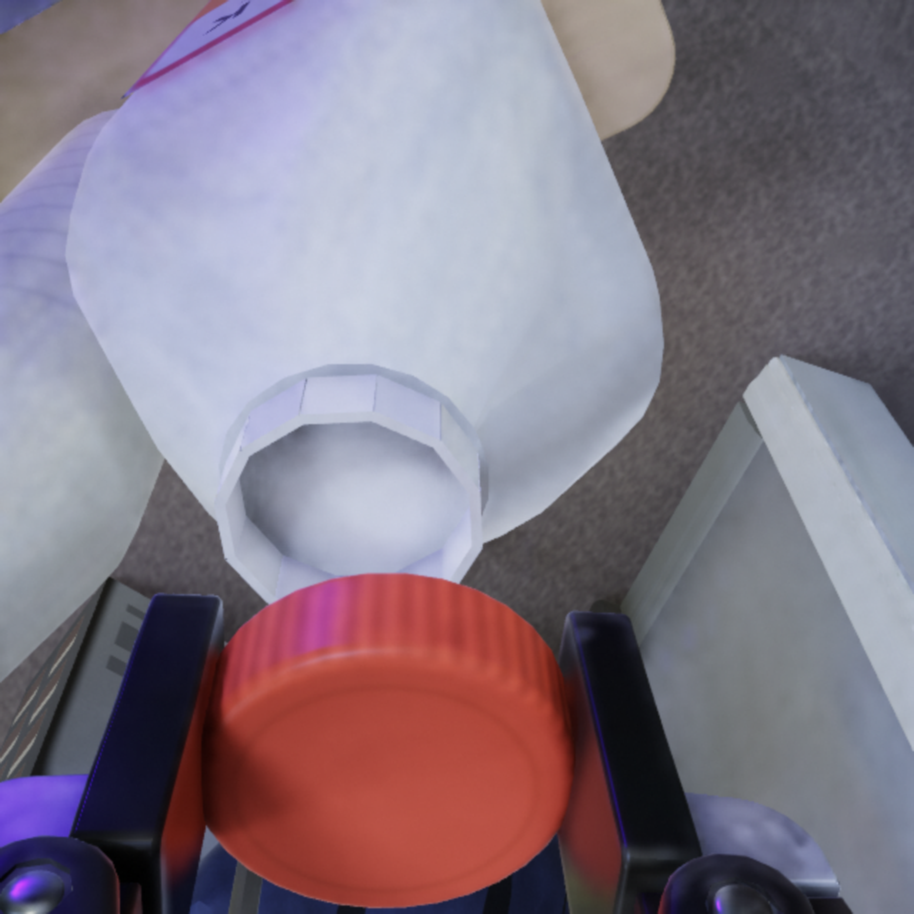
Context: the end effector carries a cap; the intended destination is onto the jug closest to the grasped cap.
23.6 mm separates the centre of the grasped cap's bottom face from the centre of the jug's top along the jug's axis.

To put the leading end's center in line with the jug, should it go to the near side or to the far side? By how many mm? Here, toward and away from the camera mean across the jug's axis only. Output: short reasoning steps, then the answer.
Leading end at [388, 703], jug at [349, 525]
Gap along the axis ≈ 23.6 mm
Pushed straight on, it lands at [394, 570]
Its miss has a component of 41.8 px to the far side
Scale that way ≈ 6.15 px/mm
Offset = 41.8 / 6.15 = 6.8 mm
=> 6.8 mm to the near side
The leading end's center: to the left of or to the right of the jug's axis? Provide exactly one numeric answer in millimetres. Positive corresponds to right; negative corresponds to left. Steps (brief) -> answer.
Leading end at [388, 703], jug at [349, 525]
Gap along the axis ≈ 23.6 mm
Pushed straight on, it lands at [394, 570]
Its miss has a component of 48.3 px right
Scale that way ≈ 7.79 px/mm
Offset = 48.3 / 7.79 = 6.2 mm
=> 6.2
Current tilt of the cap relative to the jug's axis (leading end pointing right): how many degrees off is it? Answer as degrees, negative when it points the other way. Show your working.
Leading end at [388, 703]
10 mm back along its center line: [386, 773]
If it were straight, that would be at [385, 773]
The difference has a component of 1.5 px right
At about 9.54 px/mm, that's 1.5 / 9.54 = 0.2 mm
Its back end leans asin(0.2 / 10) = 1° that way, so its leading end points left
=> -1
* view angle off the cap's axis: 46 deg
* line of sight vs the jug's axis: 37 deg
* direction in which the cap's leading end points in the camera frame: [-0.03, -0.55, 0.84]
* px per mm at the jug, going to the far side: 6.3
